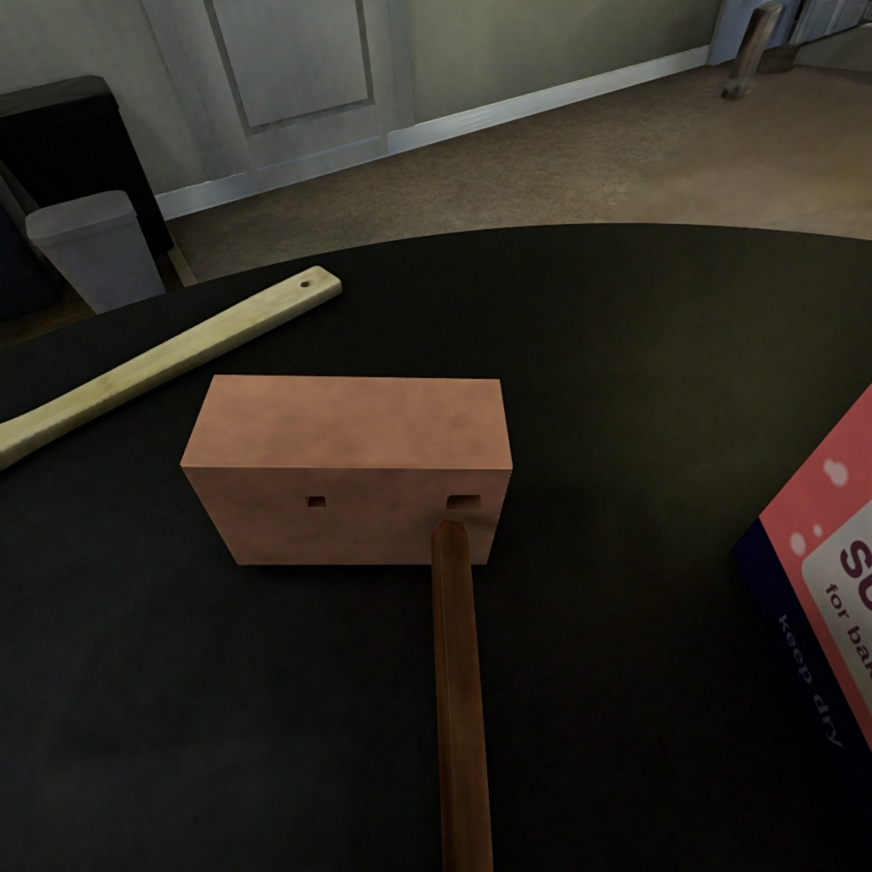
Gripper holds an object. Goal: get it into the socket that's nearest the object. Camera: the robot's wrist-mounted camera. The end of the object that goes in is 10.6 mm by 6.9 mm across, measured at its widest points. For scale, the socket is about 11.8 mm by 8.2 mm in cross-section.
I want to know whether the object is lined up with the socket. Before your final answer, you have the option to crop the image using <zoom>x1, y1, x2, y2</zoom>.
<zoom>370, 430, 560, 620</zoom>
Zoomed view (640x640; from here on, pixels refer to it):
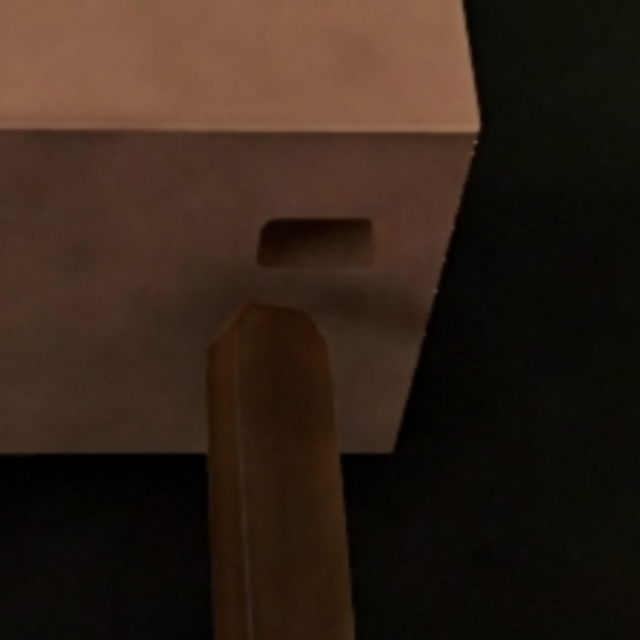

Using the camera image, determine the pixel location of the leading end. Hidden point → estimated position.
[265, 315]

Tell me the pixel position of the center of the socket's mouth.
[322, 243]

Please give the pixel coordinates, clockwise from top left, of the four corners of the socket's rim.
[260, 218], [391, 219], [381, 267], [255, 267]

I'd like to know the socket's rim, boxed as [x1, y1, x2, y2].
[255, 218, 391, 267]

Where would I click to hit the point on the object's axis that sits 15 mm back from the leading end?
[272, 473]

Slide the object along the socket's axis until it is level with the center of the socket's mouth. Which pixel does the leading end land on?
[263, 280]

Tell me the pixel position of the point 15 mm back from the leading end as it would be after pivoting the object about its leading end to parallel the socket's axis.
[272, 467]

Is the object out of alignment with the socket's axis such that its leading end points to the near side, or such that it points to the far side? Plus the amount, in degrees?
5 degrees to the near side

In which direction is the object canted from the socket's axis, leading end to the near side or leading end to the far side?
Near side

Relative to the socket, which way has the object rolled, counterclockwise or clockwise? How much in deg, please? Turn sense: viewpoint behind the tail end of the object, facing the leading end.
22 degrees clockwise

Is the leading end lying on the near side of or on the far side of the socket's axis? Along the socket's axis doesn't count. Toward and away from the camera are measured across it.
Far side

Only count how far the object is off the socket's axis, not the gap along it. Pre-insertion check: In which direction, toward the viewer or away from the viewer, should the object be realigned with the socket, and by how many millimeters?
Toward the viewer, 6 mm
